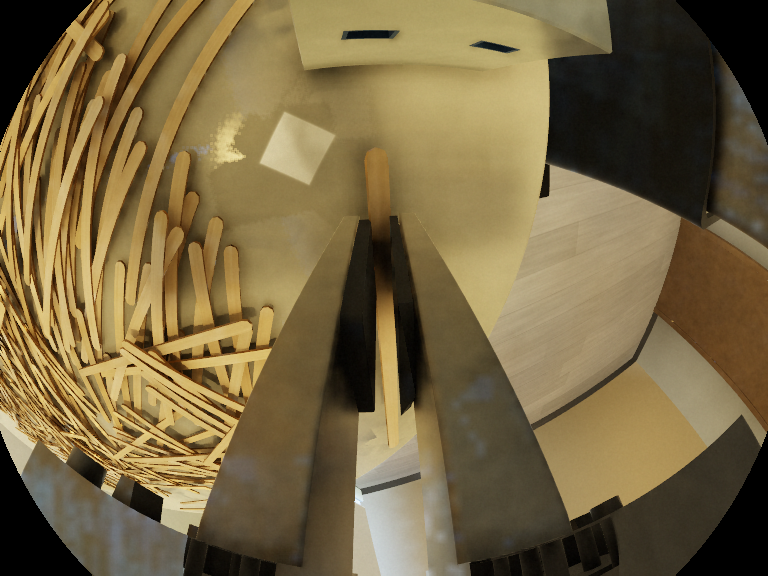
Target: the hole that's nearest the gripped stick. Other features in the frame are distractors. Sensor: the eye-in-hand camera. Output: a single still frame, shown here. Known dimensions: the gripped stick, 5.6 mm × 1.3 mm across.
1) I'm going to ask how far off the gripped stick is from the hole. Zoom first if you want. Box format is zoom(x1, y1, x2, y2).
zoom(160, 0, 530, 370)
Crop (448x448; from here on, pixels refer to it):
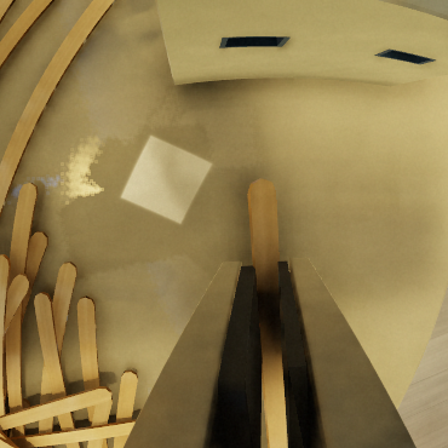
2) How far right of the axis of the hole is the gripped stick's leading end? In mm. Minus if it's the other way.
0
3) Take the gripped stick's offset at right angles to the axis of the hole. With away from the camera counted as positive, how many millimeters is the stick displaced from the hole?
4 mm
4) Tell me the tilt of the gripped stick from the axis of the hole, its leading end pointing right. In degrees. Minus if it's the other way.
1
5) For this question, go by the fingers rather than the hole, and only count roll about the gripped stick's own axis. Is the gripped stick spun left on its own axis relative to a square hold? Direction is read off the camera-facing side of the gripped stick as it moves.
no
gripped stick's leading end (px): [261, 178]
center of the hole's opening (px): [254, 41]
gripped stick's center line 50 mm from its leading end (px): [273, 386]
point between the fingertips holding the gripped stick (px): [268, 311]
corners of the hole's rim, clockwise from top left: [228, 38], [284, 37], [277, 46], [225, 47]
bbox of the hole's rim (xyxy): [225, 37, 284, 47]
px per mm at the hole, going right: 5.8
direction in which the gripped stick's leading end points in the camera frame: [-0.05, -0.85, -0.53]
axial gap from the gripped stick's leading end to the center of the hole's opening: 27 mm
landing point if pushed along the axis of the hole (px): [251, 47]
